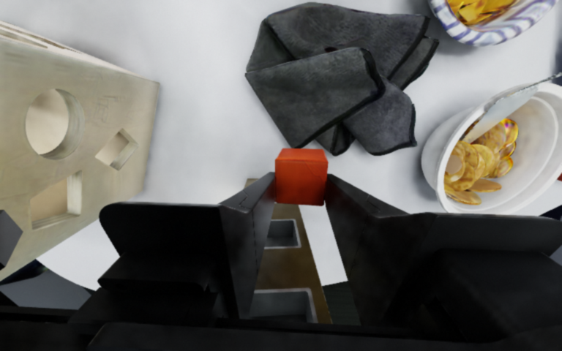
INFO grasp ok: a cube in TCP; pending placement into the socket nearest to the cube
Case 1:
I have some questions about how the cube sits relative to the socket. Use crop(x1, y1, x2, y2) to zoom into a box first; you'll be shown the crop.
crop(220, 120, 370, 270)
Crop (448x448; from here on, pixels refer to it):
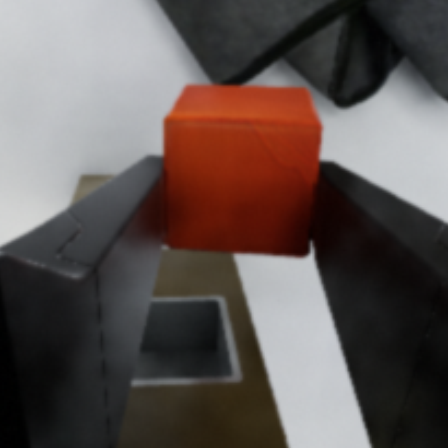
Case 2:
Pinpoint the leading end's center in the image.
(238, 223)
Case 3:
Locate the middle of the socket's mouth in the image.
(163, 335)
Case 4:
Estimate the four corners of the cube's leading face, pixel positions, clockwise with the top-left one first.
(182, 193), (299, 200), (309, 260), (164, 250)
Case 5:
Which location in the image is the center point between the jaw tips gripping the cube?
(230, 181)
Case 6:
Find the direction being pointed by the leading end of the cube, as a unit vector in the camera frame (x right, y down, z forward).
[0.00, 0.93, 0.37]
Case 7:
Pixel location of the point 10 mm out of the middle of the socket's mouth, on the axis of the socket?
(163, 302)
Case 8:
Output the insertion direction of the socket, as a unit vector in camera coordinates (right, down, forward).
[0.00, 0.94, 0.34]
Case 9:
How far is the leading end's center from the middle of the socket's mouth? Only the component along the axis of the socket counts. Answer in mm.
32.3 mm
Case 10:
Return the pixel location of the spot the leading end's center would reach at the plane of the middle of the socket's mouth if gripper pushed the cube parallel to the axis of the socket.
(233, 340)
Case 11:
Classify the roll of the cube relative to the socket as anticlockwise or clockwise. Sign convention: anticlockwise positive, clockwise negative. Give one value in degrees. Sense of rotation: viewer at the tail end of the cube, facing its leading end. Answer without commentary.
-10.6
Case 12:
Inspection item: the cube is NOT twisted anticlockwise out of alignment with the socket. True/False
True
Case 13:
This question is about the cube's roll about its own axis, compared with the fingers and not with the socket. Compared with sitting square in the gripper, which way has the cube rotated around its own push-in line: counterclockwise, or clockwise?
It has rotated clockwise, by 5.5 degrees.
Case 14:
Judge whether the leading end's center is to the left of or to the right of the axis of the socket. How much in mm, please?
right, 17.4 mm
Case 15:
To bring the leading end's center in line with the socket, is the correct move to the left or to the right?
left
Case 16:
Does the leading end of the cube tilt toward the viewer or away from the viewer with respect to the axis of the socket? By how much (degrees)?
away, 1.7°
